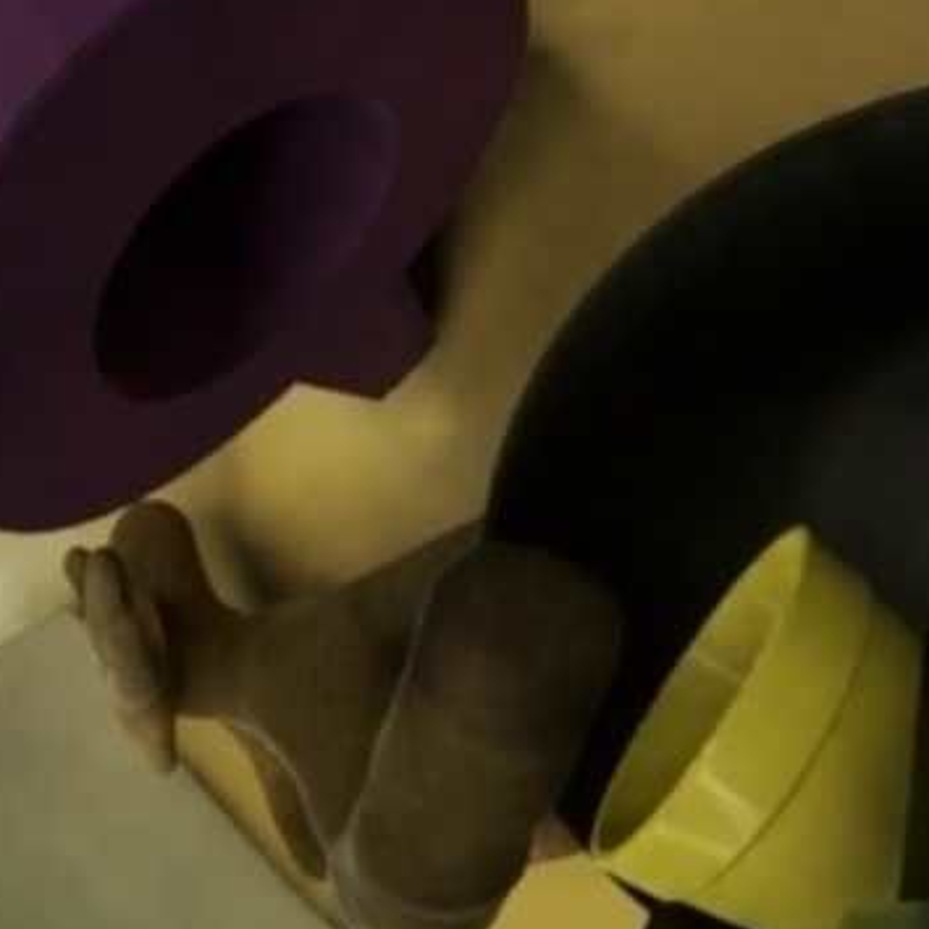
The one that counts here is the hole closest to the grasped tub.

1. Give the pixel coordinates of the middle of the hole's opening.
(254, 255)

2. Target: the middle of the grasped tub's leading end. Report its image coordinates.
(691, 689)

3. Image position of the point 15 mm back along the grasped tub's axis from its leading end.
(801, 756)

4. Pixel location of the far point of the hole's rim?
(304, 310)

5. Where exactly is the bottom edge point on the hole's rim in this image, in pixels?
(122, 402)

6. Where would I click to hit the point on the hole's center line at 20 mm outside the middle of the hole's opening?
(357, 365)

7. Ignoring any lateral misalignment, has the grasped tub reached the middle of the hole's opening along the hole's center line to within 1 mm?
no

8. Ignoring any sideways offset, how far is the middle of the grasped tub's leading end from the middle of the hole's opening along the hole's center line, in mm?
72 mm

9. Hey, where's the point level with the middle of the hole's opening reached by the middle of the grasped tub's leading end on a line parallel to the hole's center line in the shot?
(247, 249)

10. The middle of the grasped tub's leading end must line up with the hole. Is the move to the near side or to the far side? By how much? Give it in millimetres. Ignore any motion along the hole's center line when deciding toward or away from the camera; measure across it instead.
2 mm to the far side

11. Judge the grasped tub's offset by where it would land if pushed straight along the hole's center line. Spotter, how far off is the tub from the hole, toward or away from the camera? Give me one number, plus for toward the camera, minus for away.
+2 mm

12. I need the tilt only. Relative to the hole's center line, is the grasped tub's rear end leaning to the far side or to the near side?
near side

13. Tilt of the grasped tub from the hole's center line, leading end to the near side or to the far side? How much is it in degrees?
5° to the far side

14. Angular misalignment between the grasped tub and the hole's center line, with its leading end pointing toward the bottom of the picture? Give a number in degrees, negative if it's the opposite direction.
+10

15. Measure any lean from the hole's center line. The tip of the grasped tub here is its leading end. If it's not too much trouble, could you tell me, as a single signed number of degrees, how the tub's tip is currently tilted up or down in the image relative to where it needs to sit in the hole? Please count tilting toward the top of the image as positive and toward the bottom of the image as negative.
-10°
